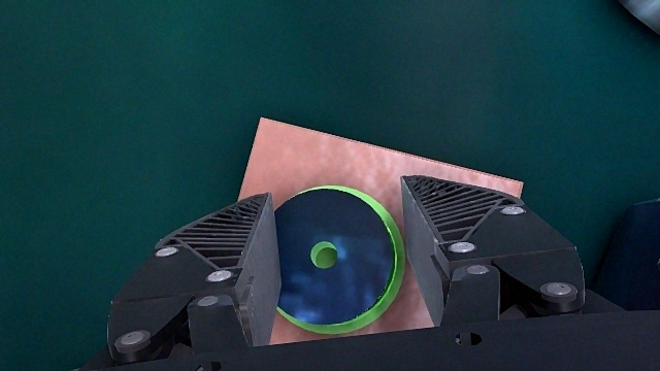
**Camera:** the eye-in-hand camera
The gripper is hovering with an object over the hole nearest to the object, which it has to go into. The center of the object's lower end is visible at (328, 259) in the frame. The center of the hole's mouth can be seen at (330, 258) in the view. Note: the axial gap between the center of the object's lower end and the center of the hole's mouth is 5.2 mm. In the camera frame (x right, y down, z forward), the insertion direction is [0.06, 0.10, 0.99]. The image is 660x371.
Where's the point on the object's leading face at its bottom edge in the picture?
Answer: (327, 324)
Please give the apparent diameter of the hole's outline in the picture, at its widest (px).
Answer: 132 px
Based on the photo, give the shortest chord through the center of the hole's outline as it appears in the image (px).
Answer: 130 px
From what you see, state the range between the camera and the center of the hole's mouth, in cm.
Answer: 19.2 cm
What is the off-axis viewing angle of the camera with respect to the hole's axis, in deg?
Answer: 4 deg
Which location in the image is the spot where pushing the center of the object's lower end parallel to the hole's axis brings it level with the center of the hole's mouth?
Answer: (329, 259)
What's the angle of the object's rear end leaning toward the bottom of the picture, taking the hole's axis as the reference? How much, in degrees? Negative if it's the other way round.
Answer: -8
